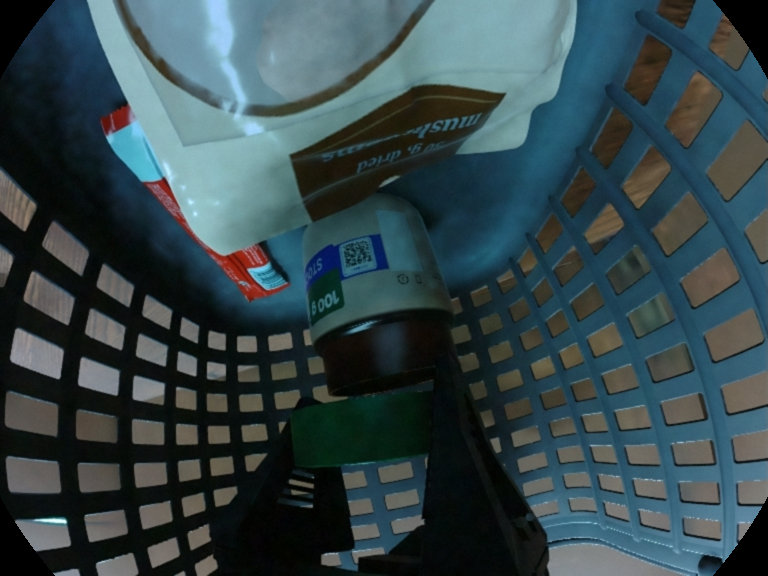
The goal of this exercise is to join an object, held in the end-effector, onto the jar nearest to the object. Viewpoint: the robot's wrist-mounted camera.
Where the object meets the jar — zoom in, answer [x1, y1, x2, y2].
[190, 196, 570, 576]
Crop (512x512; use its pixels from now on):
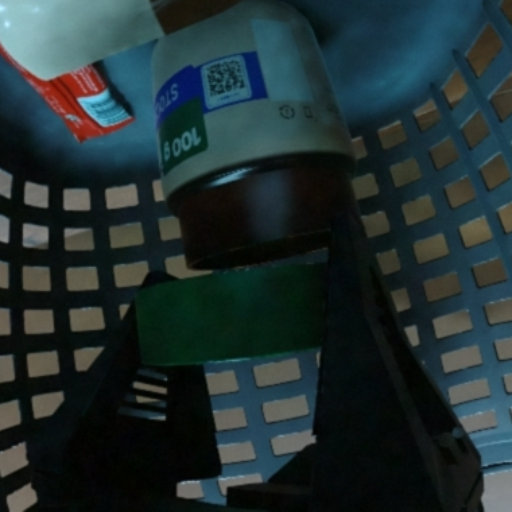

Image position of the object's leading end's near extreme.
(237, 270)

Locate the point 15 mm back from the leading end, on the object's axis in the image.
(253, 336)

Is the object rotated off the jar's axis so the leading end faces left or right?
right

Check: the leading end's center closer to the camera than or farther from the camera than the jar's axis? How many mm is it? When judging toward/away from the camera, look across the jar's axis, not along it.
Unclear from this view: somewhere between 12 mm closer and 4 mm farther. A closer look or another angle would help.

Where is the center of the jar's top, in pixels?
(276, 252)

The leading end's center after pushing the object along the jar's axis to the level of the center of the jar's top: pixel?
(240, 256)

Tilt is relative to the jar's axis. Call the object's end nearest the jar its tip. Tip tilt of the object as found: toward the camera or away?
As found, the tip is tilted 6° away from the camera.

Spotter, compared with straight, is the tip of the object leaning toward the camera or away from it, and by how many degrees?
Away from the camera, 6°

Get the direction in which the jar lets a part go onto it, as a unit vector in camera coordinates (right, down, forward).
[-0.20, -0.89, 0.42]

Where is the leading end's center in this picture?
(247, 288)

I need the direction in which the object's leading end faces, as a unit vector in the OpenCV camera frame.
[-0.14, -0.85, 0.51]

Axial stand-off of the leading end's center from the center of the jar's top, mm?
10 mm
